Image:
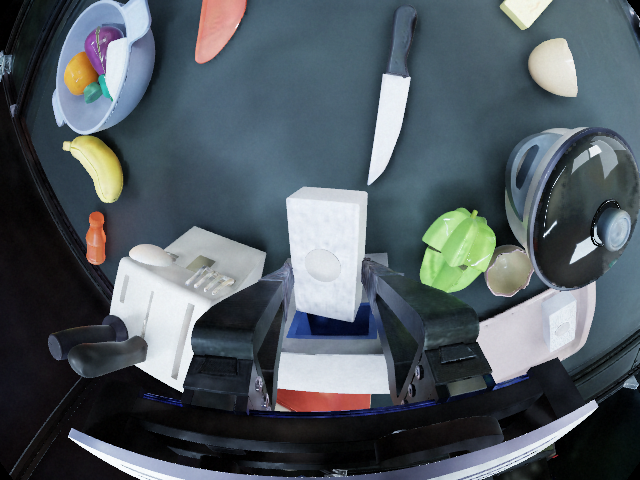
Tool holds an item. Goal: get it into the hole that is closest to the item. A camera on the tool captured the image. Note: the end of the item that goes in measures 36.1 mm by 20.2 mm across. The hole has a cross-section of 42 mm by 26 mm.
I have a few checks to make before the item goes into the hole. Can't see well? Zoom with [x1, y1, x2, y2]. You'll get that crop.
[250, 180, 450, 380]
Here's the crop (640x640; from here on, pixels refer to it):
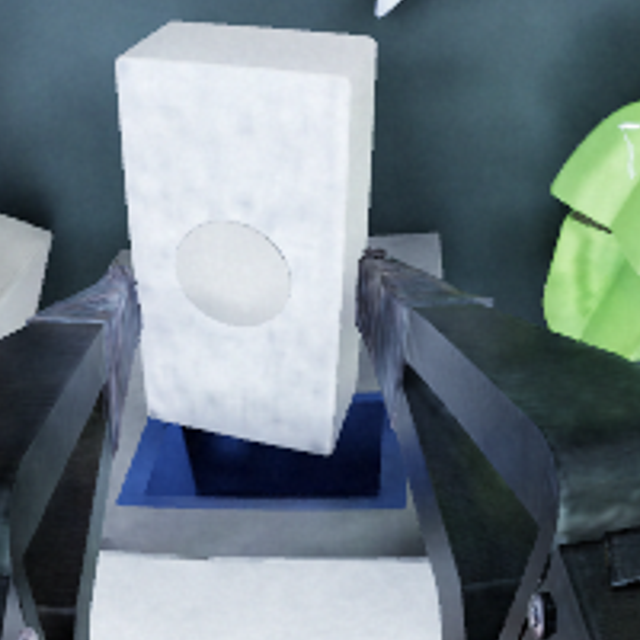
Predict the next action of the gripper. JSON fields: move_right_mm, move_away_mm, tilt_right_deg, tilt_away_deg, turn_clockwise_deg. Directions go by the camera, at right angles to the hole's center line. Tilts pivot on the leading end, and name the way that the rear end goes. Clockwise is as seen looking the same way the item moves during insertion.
{"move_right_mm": 1.3, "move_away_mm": -10.6, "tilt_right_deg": -7, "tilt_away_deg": 3, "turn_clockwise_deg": -9}
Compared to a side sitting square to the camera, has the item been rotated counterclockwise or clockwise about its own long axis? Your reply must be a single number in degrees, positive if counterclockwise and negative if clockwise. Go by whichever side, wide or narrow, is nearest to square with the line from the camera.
-18
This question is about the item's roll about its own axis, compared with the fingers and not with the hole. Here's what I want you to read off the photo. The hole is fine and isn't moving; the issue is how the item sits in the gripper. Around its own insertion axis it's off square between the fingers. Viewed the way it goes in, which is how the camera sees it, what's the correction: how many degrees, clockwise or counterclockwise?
20 degrees counterclockwise
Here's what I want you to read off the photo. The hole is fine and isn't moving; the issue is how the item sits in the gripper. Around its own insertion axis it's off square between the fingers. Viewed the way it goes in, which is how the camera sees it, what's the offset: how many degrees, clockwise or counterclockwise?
20 degrees clockwise
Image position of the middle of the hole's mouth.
(268, 448)
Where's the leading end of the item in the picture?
(253, 404)
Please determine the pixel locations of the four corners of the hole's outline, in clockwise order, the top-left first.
(175, 404), (383, 400), (379, 497), (143, 495)
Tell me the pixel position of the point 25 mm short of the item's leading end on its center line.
(252, 298)
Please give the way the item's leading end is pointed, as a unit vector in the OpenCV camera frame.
[0.03, 0.89, 0.46]
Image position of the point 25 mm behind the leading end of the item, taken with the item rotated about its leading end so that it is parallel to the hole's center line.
(234, 296)
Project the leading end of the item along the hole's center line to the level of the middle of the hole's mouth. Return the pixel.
(255, 414)
